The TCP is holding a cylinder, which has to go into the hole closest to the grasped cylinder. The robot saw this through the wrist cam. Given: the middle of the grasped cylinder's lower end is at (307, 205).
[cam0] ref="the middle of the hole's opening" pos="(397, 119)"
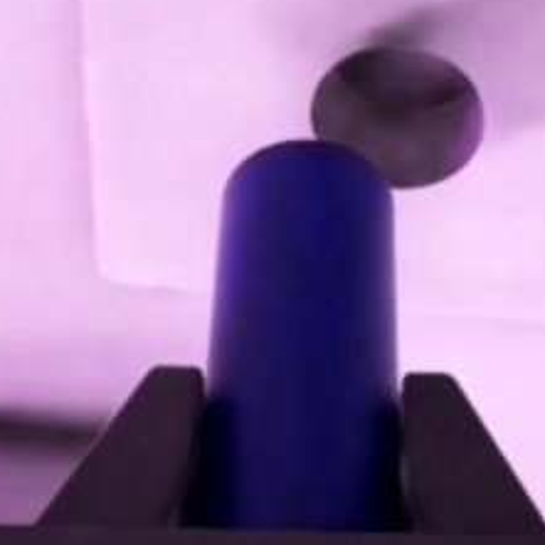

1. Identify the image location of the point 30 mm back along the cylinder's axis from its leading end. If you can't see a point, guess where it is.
(297, 433)
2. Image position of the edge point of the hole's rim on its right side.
(483, 133)
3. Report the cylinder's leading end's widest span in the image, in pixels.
173 px
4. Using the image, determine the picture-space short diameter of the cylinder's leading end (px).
136 px
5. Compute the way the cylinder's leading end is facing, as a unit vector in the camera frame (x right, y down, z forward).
[0.01, -0.62, 0.79]
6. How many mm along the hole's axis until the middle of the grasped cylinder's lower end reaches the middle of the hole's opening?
11.8 mm
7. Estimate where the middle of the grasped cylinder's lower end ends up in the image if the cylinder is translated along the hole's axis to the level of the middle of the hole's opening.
(321, 132)
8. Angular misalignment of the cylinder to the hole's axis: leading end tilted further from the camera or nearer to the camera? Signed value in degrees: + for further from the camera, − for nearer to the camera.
1
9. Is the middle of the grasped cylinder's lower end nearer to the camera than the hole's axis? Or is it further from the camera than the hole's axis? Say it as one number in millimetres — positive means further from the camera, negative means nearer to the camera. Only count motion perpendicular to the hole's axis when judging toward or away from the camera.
2.9
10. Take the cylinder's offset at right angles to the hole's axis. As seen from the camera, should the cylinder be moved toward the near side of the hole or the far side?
near
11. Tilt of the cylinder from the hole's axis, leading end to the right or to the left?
Left
